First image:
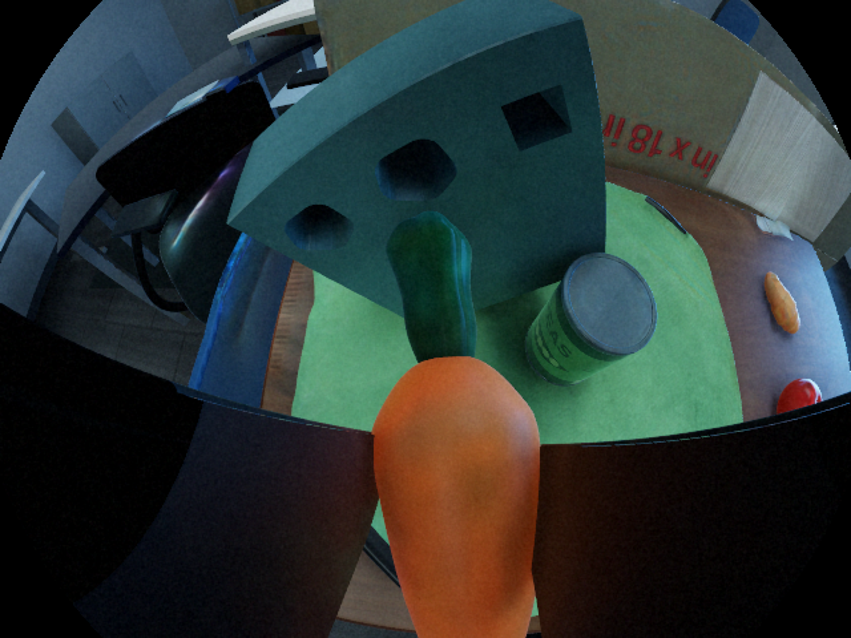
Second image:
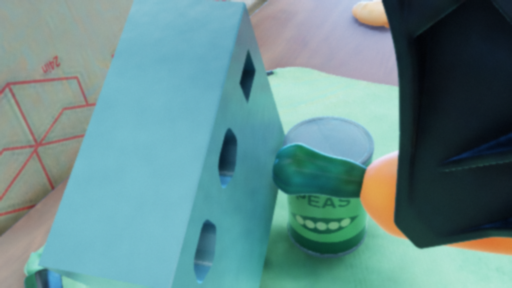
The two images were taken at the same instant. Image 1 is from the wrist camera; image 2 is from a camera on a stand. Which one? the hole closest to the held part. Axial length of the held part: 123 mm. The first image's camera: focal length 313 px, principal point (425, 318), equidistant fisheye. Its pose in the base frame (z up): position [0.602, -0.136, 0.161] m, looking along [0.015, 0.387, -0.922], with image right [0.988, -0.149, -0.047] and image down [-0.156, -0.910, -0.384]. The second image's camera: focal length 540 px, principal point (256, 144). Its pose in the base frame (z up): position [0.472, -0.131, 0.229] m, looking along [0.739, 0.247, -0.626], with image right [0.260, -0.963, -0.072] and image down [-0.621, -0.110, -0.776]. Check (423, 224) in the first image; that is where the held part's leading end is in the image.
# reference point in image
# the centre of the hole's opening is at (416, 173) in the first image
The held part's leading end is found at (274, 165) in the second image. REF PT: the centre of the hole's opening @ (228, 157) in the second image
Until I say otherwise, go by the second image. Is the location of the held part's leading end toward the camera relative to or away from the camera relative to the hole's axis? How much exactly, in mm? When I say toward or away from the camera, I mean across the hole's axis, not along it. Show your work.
The second image: leading end at (274, 165), hole at (228, 157)
The first image: leading end at (423, 224), hole at (416, 173)
Let g be the gap along the axis, d the offset away from the second image's camera, and s the offset downward in the second image
s ≈ 0.7 mm
In the second image it looks 16.0 mm out along the axis: 0.96 g + 0.29 d = 16.0
In the first image it looks -0.8 mm across the axis (right is positive): 0.68 d - 0.73 s = -0.8
Solving: g = 16.8 mm, d = -0.4 mm
Final answer: toward, 0.4 mm
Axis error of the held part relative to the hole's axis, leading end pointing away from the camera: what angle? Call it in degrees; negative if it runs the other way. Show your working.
If it were straight, the held part would be seen about 78° from end-on
It's seen about 80° from end-on
Its back end leans 80 - 78 = 2° away from the camera, so its leading end points toward the camera
Final answer: -2
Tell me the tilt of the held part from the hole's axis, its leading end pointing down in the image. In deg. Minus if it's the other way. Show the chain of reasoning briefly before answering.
Leading end at (274, 165)
30 mm back along its center line: (363, 182)
If it were straight, that would be at (364, 176)
The difference has a component of 6.3 px down in the image
At about 3.06 px/mm, that's 6.3 / 3.06 = 2.1 mm
Its back end leans asin(2.1 / 30) = 4° that way, so its leading end points up in the image
Final answer: -4
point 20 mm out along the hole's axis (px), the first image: (429, 234)
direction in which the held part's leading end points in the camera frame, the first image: [-0.13, -0.94, 0.32]
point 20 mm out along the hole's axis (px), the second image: (284, 164)
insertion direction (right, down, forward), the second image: [-0.96, -0.11, 0.25]
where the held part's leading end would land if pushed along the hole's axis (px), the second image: (227, 159)
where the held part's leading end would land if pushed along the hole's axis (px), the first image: (413, 174)
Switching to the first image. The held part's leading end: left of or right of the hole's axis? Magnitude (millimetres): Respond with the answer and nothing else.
left, 0.8 mm
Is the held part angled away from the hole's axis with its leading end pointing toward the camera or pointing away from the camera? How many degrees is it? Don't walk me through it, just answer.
toward, 4 deg
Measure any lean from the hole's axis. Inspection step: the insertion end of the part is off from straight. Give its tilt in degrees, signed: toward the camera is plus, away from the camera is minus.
4°
